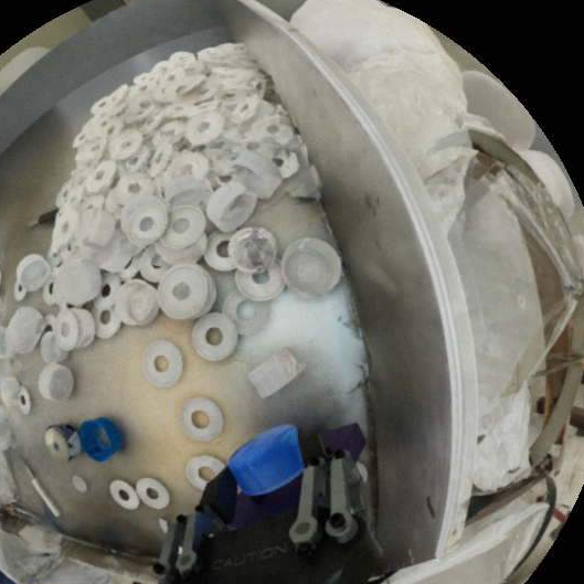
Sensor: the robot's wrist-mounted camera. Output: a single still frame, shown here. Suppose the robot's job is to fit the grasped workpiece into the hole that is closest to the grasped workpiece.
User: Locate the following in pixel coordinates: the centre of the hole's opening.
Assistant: (281, 480)
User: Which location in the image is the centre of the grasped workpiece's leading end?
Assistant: (276, 470)
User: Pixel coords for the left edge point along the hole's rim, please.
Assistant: (250, 499)
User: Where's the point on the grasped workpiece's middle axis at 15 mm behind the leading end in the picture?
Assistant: (266, 454)
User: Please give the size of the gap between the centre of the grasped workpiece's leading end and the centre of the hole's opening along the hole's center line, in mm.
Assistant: 18.7
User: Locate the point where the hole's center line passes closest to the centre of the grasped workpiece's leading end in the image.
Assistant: (270, 463)
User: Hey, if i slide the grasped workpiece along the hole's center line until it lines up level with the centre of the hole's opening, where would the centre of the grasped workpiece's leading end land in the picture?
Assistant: (288, 489)
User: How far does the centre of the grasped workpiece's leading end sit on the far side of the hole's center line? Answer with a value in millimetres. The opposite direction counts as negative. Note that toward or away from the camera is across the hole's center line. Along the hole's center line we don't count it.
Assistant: -19.2
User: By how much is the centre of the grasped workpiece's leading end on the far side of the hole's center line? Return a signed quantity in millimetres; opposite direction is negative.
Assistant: -19.2
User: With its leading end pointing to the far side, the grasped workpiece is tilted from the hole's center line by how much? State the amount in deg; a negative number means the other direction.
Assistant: 0
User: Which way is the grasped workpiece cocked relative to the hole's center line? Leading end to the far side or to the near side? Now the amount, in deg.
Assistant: 0 degrees
